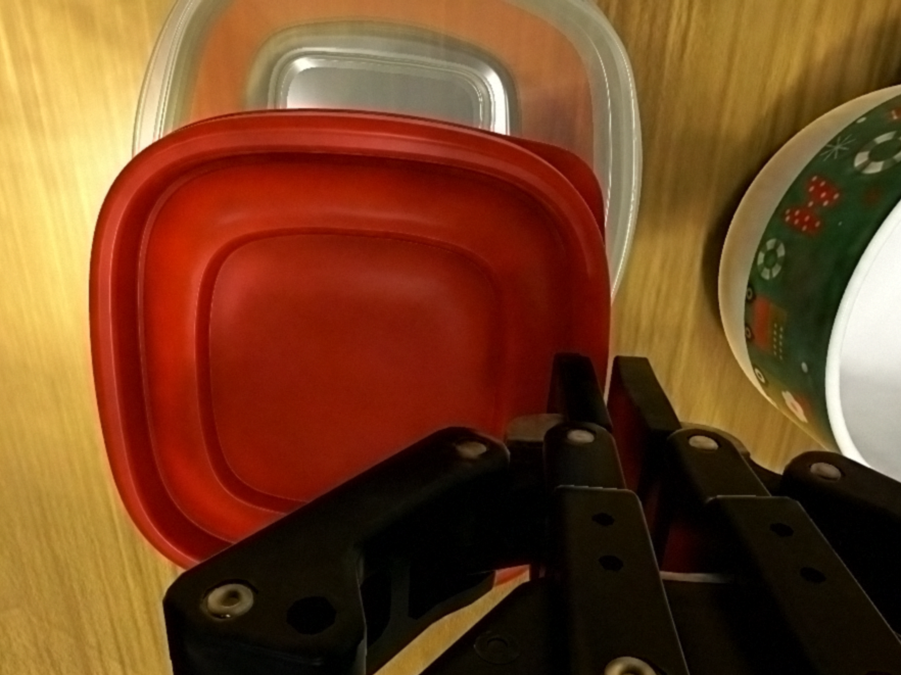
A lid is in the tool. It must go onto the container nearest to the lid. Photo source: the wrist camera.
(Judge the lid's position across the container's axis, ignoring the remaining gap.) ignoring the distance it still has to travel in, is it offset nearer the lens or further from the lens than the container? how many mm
further from the lens, 26.1 mm
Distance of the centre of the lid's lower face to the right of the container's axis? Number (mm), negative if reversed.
-19.1
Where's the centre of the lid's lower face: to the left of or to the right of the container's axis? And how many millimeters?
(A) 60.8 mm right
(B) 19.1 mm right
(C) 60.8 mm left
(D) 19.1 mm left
D
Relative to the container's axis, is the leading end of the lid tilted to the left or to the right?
right
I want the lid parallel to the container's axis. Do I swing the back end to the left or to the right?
right
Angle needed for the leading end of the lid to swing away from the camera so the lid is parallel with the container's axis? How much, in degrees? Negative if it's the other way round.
-5
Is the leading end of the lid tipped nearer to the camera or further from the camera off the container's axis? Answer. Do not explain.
further
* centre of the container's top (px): [406, 225]
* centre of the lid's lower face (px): [364, 365]
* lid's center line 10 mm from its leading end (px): [359, 380]
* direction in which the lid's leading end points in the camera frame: [-0.02, -0.37, 0.93]
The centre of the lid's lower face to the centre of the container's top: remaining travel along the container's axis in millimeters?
Unclear from nearly end-on: about 0 to 16 mm. A side view would help.
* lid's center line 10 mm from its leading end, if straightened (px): [367, 382]
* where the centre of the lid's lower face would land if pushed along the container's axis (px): [361, 349]
